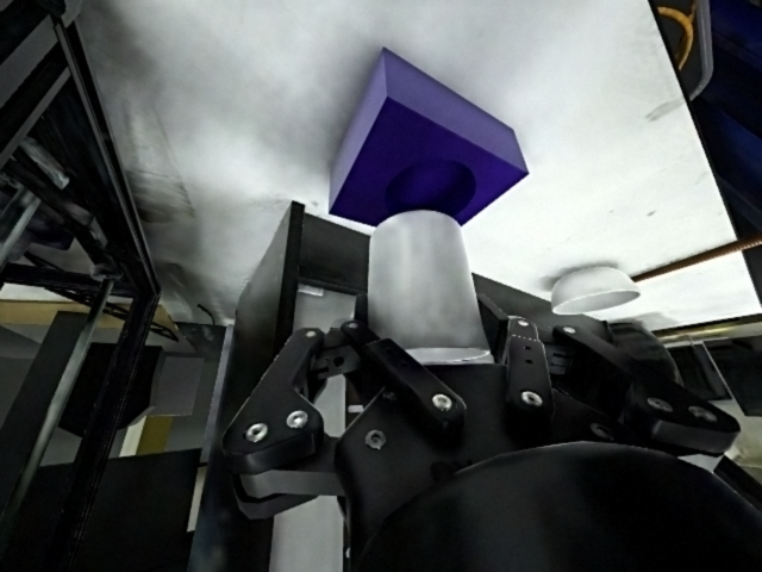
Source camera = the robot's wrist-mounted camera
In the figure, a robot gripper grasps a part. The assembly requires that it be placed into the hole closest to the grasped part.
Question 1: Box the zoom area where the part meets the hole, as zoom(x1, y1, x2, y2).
zoom(240, 120, 550, 430)
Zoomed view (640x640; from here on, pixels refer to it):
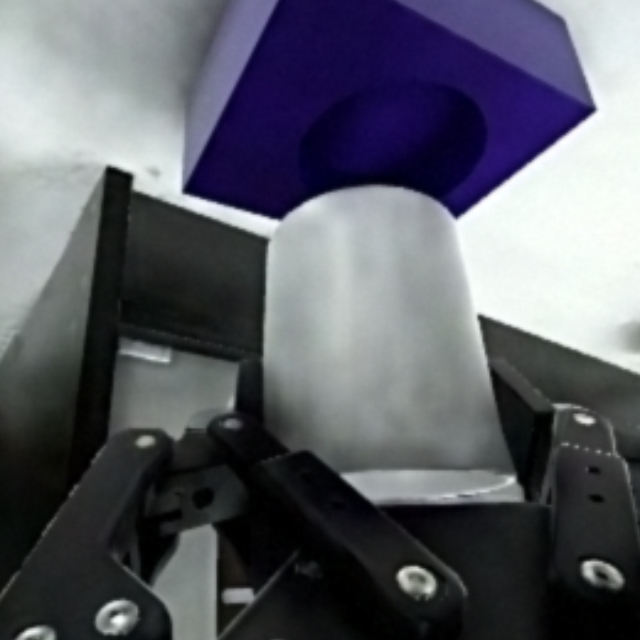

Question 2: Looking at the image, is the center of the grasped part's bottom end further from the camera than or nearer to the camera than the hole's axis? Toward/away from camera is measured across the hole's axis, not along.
further

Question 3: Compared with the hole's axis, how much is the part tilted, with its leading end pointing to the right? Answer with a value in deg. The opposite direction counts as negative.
1
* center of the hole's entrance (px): [389, 159]
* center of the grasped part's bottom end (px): [360, 239]
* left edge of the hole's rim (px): [298, 176]
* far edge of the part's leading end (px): [368, 281]
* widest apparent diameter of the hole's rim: 194 px
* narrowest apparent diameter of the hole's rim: 130 px
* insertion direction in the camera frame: [-0.04, -0.92, 0.40]
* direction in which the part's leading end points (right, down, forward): [-0.02, -0.92, 0.38]
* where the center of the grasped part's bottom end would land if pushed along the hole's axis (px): [352, 170]
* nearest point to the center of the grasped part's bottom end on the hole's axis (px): [399, 229]
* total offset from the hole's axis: 13.4 mm
